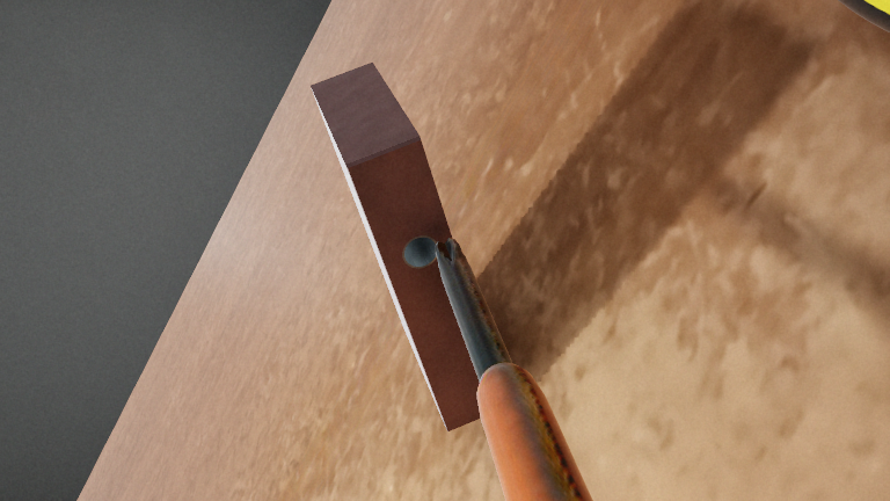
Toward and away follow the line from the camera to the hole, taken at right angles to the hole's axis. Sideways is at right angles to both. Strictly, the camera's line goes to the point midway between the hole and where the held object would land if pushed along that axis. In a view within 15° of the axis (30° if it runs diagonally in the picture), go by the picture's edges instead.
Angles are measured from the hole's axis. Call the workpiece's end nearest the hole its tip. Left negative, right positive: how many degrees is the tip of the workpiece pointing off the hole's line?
4°

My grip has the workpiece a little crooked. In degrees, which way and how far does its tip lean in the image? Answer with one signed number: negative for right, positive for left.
-4°

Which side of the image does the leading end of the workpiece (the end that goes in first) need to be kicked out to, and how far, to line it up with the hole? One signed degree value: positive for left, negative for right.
4°

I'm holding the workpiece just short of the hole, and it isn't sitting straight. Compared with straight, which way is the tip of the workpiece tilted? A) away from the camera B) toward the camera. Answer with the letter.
A

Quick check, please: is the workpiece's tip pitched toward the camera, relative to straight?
No

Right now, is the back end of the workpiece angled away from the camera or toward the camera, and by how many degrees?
Toward the camera, 5 degrees

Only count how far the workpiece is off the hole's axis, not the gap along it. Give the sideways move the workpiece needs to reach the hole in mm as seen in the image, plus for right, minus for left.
-4.0 mm
